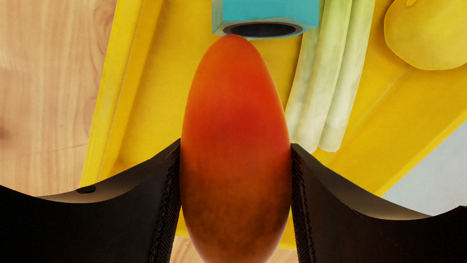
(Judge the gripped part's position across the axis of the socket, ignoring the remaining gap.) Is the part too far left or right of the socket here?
left

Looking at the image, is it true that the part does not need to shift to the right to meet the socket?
No

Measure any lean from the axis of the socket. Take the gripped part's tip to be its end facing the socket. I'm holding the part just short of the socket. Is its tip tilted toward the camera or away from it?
Away from the camera.
